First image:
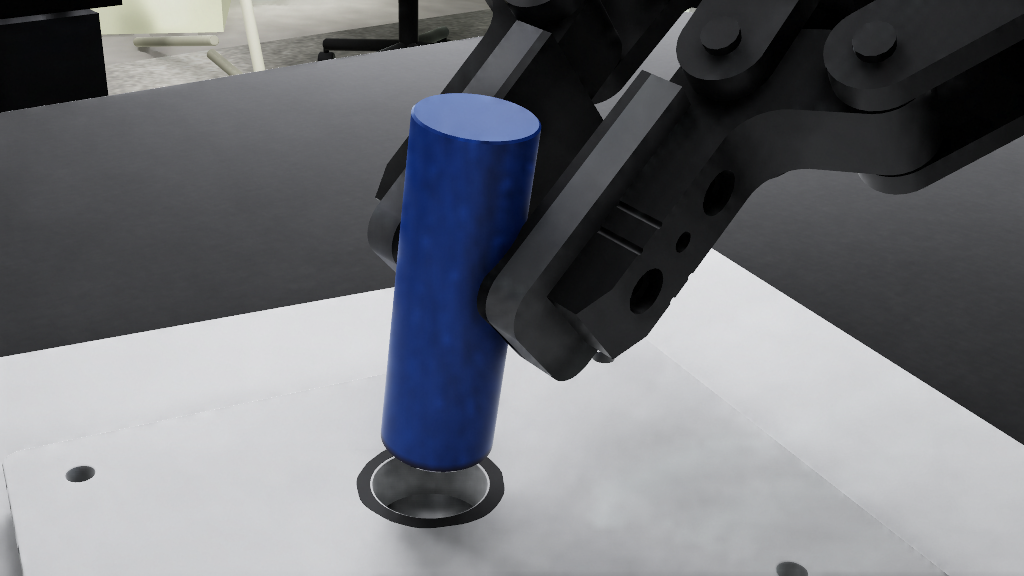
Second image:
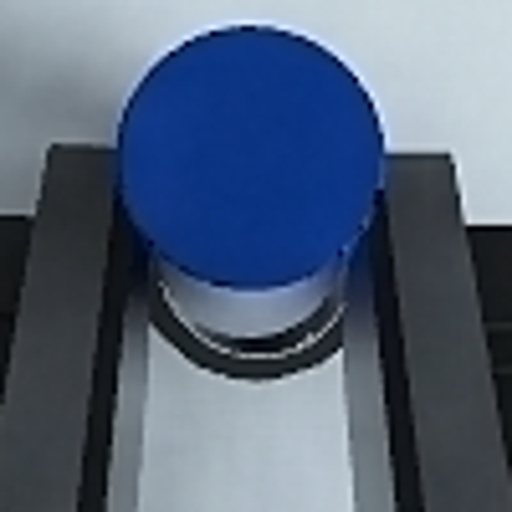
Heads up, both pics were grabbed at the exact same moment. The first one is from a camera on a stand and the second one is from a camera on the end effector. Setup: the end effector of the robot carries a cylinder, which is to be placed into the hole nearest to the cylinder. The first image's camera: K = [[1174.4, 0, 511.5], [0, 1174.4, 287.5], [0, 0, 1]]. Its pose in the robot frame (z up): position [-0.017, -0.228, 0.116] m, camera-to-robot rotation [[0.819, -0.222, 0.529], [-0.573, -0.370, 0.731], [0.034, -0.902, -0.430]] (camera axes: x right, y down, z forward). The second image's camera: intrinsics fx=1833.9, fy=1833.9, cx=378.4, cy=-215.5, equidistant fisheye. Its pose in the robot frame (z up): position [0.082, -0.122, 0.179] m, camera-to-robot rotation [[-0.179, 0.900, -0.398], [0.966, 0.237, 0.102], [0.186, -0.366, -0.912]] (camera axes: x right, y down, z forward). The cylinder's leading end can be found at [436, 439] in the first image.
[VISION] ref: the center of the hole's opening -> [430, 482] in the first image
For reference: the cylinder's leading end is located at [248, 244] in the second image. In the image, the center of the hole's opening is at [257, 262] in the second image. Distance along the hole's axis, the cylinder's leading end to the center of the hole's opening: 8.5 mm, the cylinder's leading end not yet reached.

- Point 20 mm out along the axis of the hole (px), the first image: [430, 362]
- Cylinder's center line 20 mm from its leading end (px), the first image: [451, 319]
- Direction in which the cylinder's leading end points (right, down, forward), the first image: [-0.13, 0.87, 0.48]
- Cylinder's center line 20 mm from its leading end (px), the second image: [248, 216]
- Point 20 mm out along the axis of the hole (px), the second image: [288, 233]
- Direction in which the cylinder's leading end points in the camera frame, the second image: [-0.07, 0.35, 0.93]
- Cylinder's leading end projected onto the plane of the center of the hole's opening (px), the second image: [236, 256]
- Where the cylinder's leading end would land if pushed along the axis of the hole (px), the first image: [436, 488]
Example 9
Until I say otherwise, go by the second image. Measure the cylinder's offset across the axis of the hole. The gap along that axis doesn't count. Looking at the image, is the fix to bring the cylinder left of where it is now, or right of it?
The fix is to bring it right.
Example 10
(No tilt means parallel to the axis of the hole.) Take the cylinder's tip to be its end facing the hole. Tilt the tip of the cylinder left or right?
Left
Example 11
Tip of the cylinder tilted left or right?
Right
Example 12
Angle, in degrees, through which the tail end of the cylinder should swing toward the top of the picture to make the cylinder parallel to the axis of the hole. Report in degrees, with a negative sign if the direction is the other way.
1
